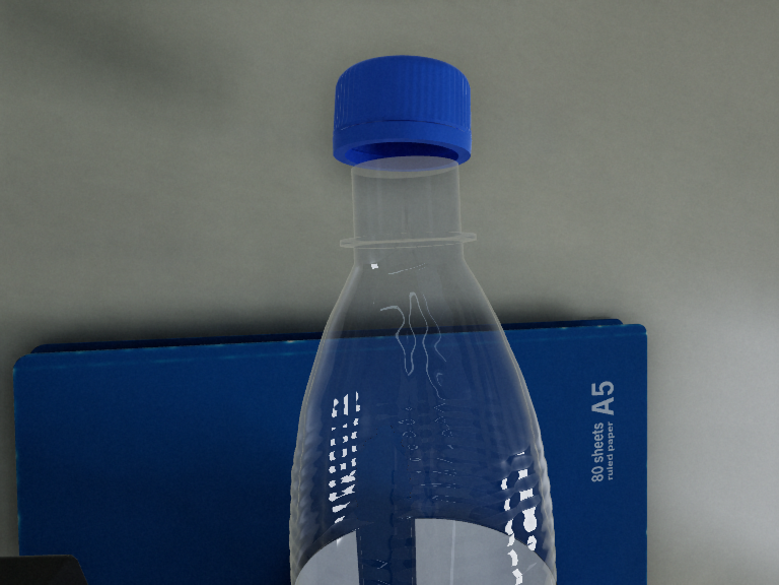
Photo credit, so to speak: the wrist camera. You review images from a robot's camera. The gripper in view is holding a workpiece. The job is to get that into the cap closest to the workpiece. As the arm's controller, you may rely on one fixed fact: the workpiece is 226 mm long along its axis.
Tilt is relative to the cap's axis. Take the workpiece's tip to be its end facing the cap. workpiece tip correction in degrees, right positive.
3.6
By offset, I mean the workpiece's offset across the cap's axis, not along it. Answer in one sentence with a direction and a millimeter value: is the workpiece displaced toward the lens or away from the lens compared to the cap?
It is displaced 3 mm away from the lens.
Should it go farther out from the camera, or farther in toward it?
Farther in toward the camera, 3 mm.
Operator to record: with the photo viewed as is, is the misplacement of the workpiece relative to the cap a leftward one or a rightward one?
Rightward
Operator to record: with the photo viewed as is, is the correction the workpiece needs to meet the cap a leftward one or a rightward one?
Leftward
